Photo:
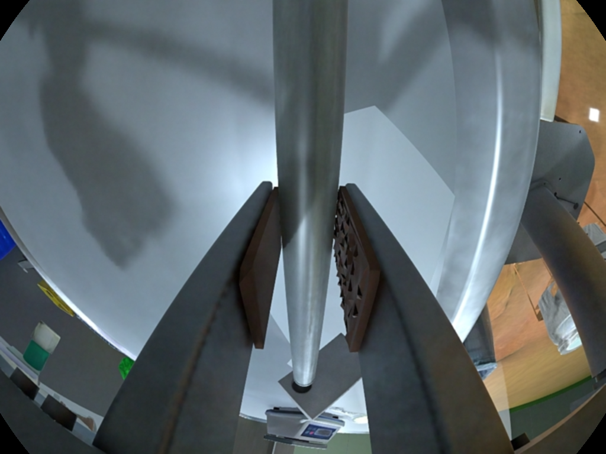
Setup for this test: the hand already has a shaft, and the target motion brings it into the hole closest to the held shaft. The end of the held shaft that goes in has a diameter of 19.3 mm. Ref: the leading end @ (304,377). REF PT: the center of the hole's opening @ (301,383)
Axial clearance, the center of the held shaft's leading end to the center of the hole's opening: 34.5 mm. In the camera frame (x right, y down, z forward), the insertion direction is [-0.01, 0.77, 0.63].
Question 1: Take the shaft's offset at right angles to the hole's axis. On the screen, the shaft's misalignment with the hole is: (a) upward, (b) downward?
(b) downward

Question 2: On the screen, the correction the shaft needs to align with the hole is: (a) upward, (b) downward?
(a) upward

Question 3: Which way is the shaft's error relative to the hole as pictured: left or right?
Right

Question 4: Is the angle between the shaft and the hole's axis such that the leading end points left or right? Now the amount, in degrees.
0°

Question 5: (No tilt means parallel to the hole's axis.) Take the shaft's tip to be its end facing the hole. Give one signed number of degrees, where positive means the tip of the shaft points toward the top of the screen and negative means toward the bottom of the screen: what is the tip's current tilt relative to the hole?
-2

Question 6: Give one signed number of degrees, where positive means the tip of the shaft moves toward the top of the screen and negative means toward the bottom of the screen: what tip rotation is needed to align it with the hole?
2

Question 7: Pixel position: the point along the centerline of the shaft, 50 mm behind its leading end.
(304,358)

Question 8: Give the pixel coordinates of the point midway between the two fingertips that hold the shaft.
(307,217)

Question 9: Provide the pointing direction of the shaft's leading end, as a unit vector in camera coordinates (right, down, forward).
[0.00, 0.79, 0.61]

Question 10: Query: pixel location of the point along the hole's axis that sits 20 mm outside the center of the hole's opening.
(301,379)

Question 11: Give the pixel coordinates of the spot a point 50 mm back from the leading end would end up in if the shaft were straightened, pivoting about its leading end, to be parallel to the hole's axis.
(304,359)

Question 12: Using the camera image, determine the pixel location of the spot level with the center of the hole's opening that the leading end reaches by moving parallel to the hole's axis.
(303,385)

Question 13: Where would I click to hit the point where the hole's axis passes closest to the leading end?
(301,375)
